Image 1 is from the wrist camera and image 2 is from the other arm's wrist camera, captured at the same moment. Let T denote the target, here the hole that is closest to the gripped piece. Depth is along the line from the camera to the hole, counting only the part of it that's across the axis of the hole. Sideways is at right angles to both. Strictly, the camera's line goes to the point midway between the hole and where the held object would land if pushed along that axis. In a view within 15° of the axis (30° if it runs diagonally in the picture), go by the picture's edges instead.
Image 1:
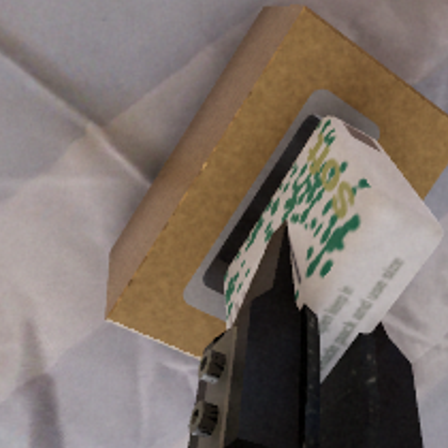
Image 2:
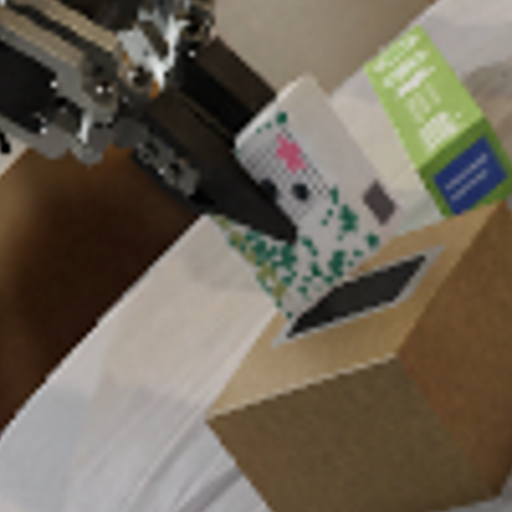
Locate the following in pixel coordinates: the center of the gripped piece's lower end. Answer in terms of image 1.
(297, 210)

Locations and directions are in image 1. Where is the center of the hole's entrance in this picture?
(282, 214)

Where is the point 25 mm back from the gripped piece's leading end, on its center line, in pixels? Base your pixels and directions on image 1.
(312, 259)

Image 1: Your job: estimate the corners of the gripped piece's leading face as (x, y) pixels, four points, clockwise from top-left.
(324, 111), (377, 140), (273, 296), (222, 276)

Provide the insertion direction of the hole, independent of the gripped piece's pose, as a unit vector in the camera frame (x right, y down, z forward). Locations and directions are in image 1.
[-0.27, -0.30, 0.92]

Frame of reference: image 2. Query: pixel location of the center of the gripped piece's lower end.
(348, 270)

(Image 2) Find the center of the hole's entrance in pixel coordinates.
(354, 296)

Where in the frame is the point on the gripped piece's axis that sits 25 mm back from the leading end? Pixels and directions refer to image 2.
(296, 201)

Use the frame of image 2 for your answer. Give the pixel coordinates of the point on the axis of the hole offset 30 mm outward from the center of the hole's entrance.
(300, 211)

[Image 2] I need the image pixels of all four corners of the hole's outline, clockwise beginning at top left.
(316, 292), (429, 252), (395, 300), (283, 339)

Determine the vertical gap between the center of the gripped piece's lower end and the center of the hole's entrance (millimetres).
8.1

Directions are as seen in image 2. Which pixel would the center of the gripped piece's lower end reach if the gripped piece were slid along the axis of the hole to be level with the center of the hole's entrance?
(363, 292)

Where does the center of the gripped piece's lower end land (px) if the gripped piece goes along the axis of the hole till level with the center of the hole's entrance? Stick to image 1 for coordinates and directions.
(289, 201)

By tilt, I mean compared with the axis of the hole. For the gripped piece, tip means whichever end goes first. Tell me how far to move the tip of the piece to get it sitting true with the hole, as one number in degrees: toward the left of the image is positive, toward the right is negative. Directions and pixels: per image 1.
7°

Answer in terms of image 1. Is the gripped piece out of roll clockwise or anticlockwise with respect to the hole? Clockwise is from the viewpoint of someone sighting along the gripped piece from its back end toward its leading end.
Anticlockwise

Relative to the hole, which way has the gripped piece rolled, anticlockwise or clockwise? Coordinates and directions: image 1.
Anticlockwise

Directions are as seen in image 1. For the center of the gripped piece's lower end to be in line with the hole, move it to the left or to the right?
Left

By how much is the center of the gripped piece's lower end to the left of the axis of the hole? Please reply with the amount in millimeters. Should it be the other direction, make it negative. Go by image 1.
-2.2

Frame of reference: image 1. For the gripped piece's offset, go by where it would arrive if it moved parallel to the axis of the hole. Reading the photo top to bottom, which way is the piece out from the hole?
Toward the top

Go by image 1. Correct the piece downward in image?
Yes

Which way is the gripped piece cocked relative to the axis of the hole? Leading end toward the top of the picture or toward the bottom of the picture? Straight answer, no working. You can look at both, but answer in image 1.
Up
